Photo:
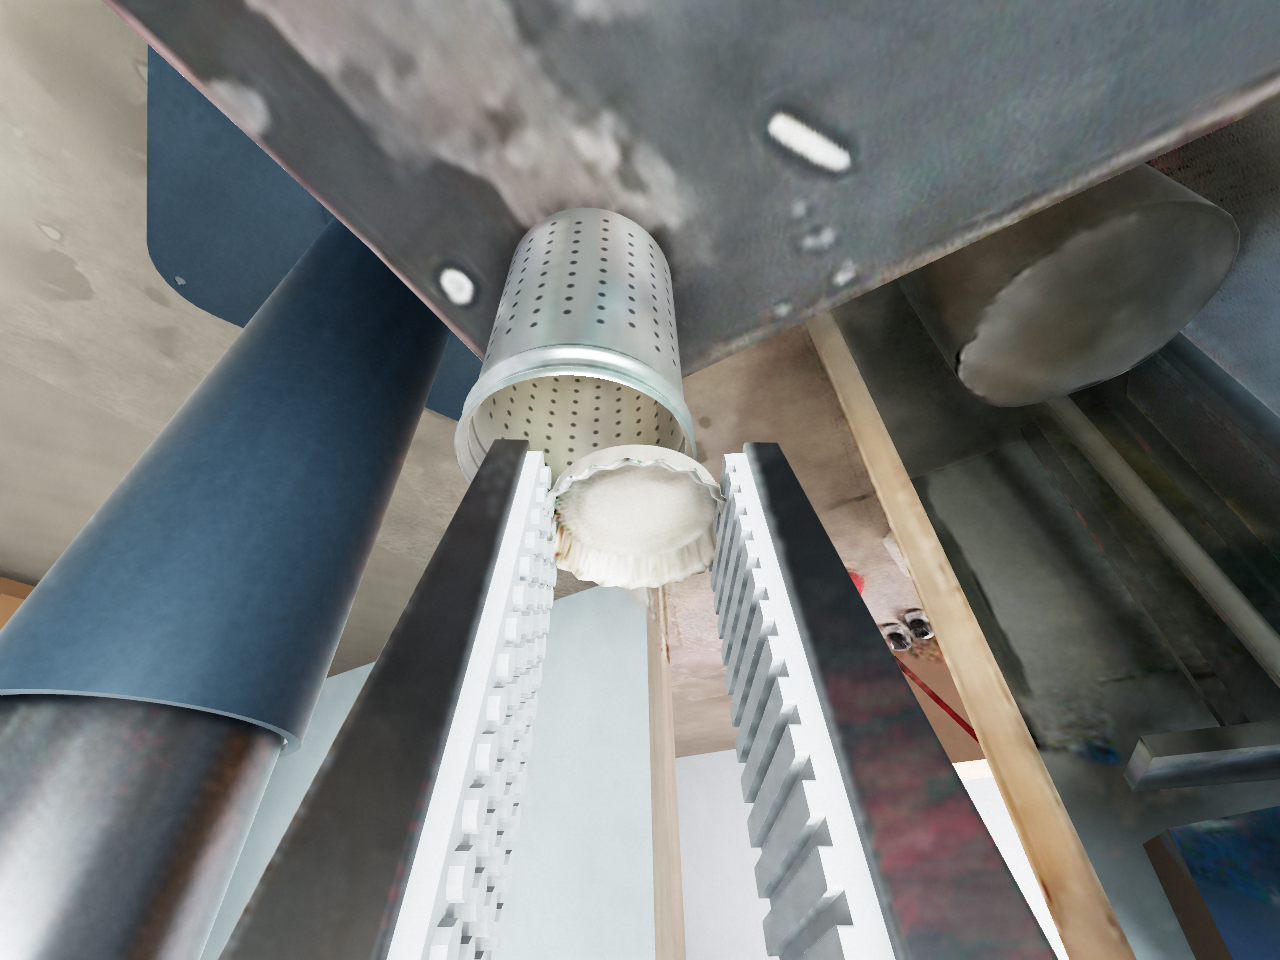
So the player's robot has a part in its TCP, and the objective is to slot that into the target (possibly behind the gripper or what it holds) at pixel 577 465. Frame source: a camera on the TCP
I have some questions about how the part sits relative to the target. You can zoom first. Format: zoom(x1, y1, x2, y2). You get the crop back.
zoom(440, 160, 1080, 800)
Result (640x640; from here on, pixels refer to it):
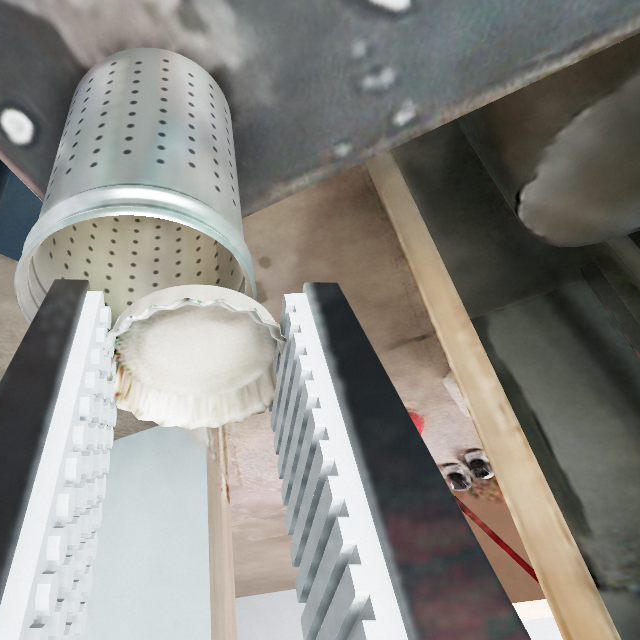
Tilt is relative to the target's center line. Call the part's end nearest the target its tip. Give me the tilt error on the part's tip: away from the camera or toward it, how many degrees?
Away from the camera, 4°
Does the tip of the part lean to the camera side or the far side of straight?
It leans to the far side, by 4°.
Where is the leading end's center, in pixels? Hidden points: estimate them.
(195, 342)
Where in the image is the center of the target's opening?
(137, 305)
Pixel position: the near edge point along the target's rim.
(134, 214)
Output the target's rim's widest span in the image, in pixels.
234 px
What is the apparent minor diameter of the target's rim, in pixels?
154 px
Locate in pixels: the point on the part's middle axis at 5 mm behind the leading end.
(195, 369)
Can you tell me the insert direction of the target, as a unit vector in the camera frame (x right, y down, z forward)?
[-0.02, -0.77, 0.63]
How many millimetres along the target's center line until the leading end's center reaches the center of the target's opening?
7 mm
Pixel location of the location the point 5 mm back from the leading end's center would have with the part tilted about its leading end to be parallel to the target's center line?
(195, 370)
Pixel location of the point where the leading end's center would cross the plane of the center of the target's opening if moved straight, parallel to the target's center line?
(194, 305)
